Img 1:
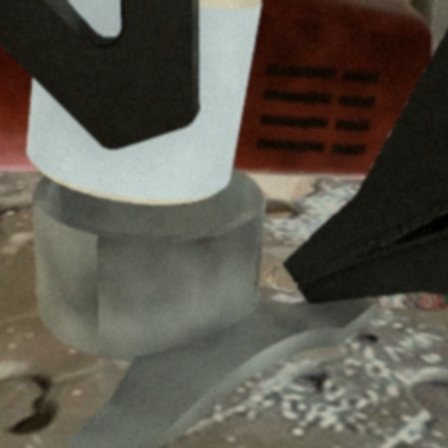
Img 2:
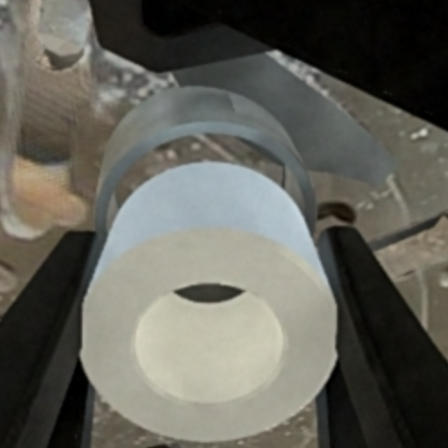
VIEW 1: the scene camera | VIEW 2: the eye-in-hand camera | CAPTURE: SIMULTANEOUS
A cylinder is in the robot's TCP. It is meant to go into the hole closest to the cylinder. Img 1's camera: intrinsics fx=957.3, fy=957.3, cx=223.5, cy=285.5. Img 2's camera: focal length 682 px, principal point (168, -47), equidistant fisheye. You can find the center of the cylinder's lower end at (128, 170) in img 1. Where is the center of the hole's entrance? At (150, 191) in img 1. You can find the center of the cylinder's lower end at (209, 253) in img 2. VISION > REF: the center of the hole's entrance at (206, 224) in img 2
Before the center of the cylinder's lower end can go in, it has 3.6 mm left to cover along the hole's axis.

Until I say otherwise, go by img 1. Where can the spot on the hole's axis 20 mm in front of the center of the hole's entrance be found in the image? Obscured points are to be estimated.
(152, 77)
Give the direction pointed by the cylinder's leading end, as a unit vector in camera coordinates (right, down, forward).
[-0.17, 0.90, 0.41]
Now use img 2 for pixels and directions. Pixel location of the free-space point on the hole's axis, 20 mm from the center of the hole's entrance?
(216, 285)
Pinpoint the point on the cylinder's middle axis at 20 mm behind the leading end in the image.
(209, 306)
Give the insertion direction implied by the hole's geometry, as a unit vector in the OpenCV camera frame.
[-0.02, -0.09, 1.00]
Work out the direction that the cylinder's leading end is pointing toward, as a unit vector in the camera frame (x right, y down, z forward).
[0.06, 0.02, 1.00]
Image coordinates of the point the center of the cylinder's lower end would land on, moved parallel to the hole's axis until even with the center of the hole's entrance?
(207, 243)
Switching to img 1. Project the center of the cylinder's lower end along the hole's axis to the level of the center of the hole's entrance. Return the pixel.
(128, 190)
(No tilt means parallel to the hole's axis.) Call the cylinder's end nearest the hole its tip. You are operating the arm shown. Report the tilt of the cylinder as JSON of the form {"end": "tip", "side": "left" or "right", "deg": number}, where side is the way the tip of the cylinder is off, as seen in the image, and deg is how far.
{"end": "tip", "side": "left", "deg": 7}
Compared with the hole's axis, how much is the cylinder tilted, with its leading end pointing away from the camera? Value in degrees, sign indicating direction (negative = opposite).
-3
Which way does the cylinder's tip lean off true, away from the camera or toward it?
Toward
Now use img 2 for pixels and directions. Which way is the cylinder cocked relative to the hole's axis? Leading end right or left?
Right
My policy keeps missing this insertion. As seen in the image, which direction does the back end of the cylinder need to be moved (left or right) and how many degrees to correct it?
Right, 3 degrees
